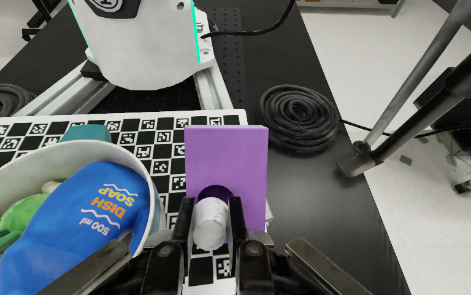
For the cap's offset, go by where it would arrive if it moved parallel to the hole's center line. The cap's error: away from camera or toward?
Away from the camera.
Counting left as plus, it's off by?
2.6 mm
